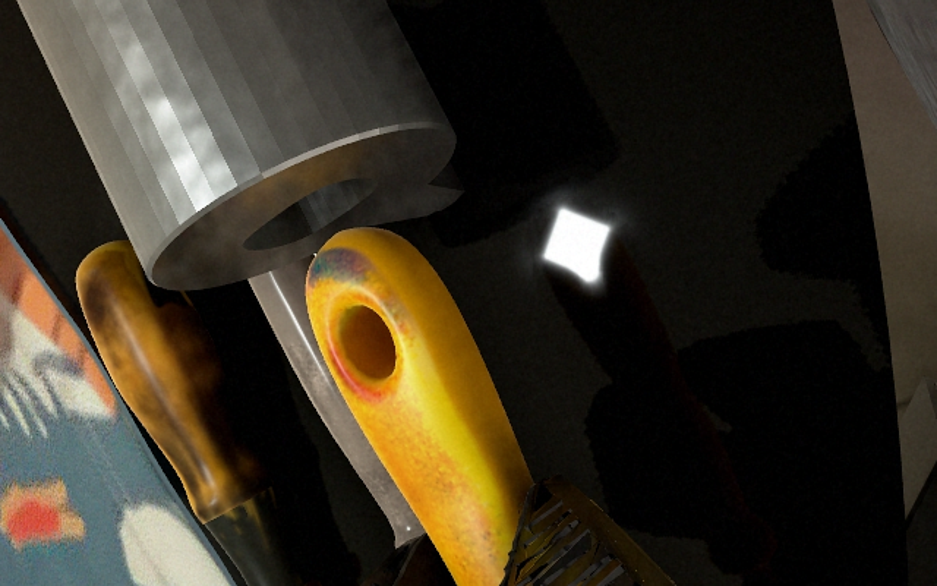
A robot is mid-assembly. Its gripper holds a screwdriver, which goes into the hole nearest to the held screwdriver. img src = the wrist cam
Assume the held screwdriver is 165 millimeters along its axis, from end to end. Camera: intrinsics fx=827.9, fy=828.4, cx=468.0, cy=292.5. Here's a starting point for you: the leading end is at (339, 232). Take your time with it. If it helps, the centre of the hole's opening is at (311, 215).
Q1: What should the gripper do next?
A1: Shift the screwdriver 2.5 mm to the left and 2.8 mm away from the viewer. Then slide it straight in.
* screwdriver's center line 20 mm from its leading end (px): (404, 360)
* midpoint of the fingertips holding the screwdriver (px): (506, 519)
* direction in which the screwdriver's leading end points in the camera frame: [-0.46, -0.88, 0.11]
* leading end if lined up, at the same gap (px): (325, 243)
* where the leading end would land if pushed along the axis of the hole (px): (324, 202)
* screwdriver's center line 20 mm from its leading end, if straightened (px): (404, 360)
